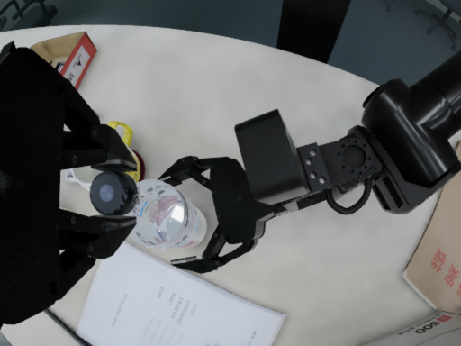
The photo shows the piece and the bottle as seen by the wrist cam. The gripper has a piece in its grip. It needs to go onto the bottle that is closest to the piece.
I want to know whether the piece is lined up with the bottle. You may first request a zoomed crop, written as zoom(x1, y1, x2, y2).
zoom(70, 140, 170, 240)
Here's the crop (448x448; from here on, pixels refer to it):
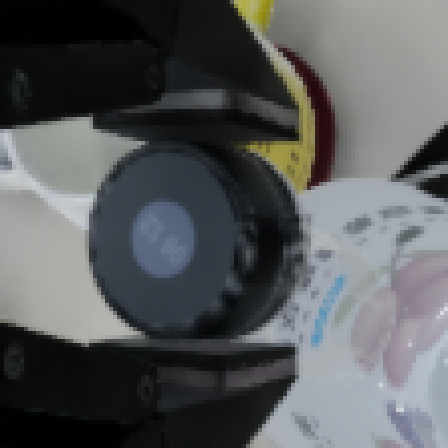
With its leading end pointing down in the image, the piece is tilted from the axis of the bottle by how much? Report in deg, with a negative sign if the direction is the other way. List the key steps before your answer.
Leading end at (224, 242)
20 mm back along its center line: (164, 238)
If it were straight, that would be at (164, 212)
The difference has a component of 23.9 px down in the image
At about 6.7 px/mm, that's 23.9 / 6.7 = 3.6 mm
Its back end leans asin(3.6 / 20) = 10° that way, so its leading end points up in the image
So: -10
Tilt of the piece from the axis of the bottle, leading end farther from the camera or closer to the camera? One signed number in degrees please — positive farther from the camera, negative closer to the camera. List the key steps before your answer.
Leading end at (224, 242)
20 mm back along its center line: (164, 238)
If it were straight, that would be at (164, 212)
The difference has a component of 9.1 px closer to the camera
At about 5.42 px/mm, that's 9.1 / 5.42 = 1.7 mm
Its back end leans asin(1.7 / 20) = 5° that way, so its leading end points farther from the camera
So: 5
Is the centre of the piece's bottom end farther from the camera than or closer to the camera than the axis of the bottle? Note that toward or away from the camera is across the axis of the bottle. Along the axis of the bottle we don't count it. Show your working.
Leading end at (224, 242), bottle at (286, 293)
Gap along the axis ≈ 15.8 mm
Pushed straight on, it lands at (265, 261)
Its miss has a component of 31.9 px farther from the camera
Scale that way ≈ 4.93 px/mm
Offset = 31.9 / 4.93 = 6.5 mm
So: farther
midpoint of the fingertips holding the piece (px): (225, 242)
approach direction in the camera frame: [0.04, 0.30, 0.95]
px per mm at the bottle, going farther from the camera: 5.0
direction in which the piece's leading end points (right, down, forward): [0.02, 0.11, 0.99]
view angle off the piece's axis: 28°
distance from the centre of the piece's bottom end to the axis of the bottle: 7.4 mm
